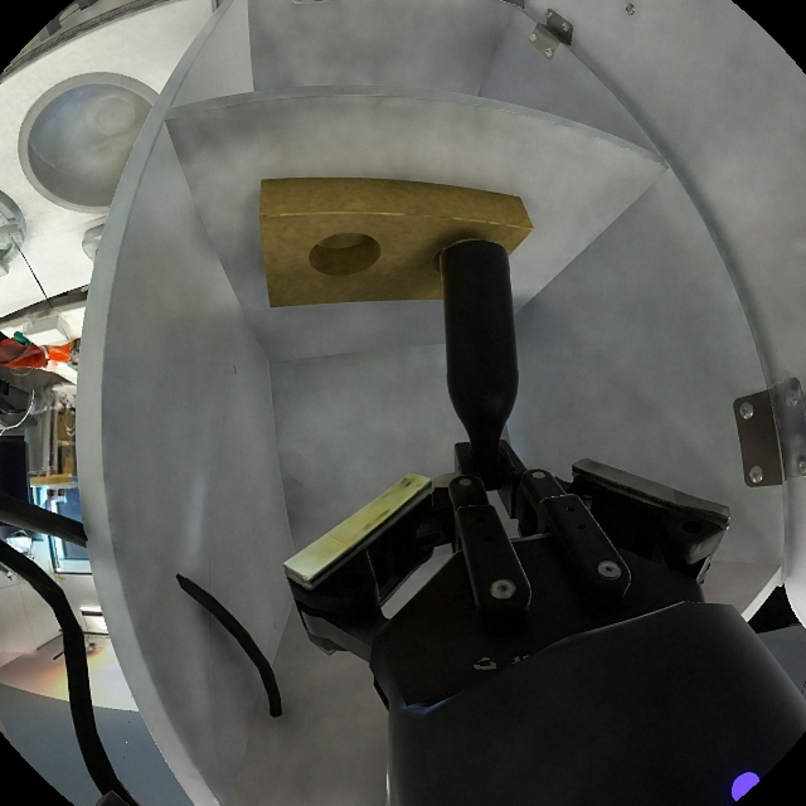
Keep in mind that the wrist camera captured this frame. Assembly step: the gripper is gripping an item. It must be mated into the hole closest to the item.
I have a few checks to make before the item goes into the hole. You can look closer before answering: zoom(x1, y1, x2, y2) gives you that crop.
zoom(270, 60, 700, 490)
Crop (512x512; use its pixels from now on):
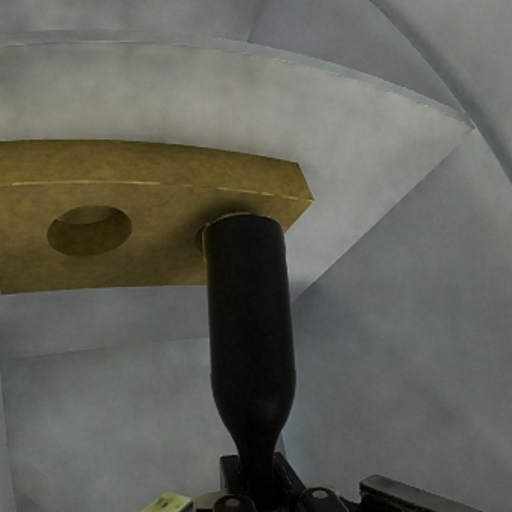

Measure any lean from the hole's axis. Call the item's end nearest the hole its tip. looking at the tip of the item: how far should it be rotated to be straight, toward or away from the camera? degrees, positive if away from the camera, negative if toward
+8°

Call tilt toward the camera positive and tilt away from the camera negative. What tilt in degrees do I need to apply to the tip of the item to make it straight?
-8°

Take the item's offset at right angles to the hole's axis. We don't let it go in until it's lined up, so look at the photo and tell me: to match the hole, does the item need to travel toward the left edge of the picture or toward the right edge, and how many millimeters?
Toward the left edge, 5.0 mm

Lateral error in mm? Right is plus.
5.0 mm

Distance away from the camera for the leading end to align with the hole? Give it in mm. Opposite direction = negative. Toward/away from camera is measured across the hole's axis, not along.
+19.3

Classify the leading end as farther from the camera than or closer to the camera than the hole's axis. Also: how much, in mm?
19.3 mm closer

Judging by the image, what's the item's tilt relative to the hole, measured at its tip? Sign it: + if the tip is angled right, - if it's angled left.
10°

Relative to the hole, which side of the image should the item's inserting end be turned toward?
Left

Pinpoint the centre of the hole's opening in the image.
(231, 235)

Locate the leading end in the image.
(242, 229)

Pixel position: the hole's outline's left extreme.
(194, 246)

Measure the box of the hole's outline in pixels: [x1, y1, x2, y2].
[194, 212, 269, 255]

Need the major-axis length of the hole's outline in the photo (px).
77

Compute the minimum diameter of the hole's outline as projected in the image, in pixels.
40

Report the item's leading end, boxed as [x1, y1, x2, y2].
[202, 211, 282, 244]

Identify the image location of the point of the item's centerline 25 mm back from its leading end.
(248, 289)

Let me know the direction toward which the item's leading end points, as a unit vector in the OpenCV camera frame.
[-0.04, -1.00, 0.00]

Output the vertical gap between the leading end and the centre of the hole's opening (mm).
10.1

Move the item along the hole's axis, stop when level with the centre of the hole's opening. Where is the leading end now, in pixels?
(236, 209)
